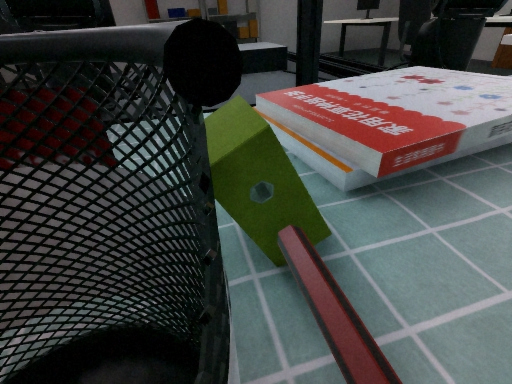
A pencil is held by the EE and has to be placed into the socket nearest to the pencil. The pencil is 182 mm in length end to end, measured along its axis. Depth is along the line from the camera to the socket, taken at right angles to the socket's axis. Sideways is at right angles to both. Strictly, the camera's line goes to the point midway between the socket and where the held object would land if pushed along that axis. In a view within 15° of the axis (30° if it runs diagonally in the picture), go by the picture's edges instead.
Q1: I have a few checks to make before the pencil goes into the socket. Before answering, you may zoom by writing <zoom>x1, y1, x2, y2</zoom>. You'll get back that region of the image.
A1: <zoom>200, 160, 400, 360</zoom>
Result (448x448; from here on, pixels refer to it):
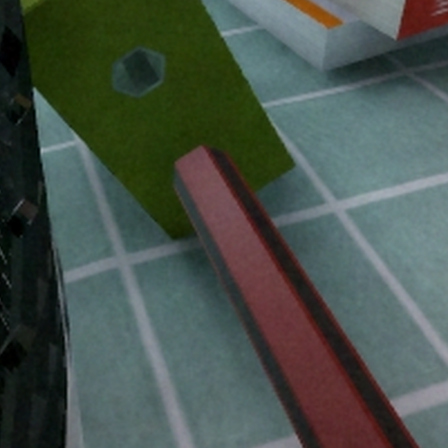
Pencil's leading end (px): [200, 169]
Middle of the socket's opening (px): [138, 72]
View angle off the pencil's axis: 46.7 degrees
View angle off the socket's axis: 36.3 degrees
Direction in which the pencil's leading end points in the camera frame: [-0.27, -0.51, 0.82]
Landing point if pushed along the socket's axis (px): [139, 64]
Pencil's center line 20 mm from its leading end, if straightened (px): [275, 300]

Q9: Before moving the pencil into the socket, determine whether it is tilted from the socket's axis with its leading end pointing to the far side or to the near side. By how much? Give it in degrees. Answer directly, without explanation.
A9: 0.5 degrees to the far side

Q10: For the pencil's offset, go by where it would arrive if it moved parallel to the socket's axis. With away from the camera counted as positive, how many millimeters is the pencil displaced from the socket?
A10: -1.4 mm
